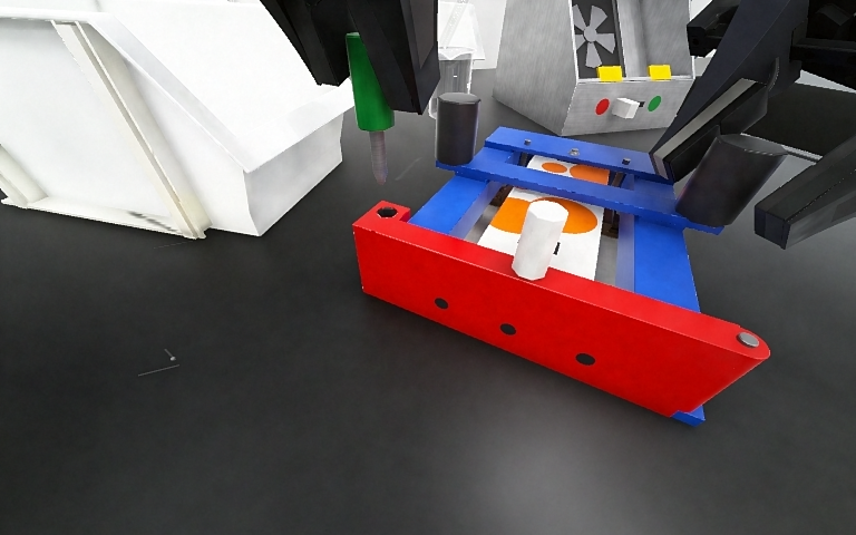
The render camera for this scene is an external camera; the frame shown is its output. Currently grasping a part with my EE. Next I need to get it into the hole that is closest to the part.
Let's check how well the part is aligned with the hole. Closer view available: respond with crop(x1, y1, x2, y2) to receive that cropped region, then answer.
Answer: crop(320, 110, 450, 240)
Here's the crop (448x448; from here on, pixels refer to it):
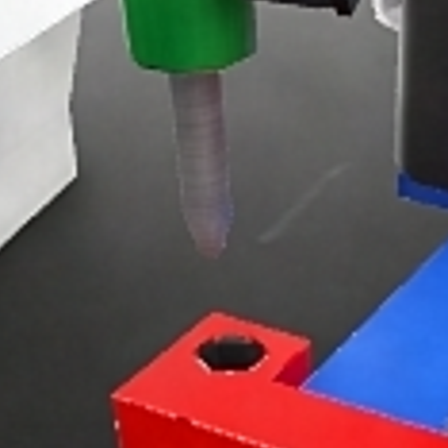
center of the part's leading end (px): (211, 252)
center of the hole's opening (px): (231, 352)
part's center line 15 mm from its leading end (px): (200, 135)
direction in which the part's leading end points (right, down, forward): [-0.01, 0.75, 0.66]
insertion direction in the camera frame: [-0.03, 0.74, 0.67]
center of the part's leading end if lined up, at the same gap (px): (225, 263)
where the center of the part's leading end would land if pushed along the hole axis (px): (218, 340)
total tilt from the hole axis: 1 deg
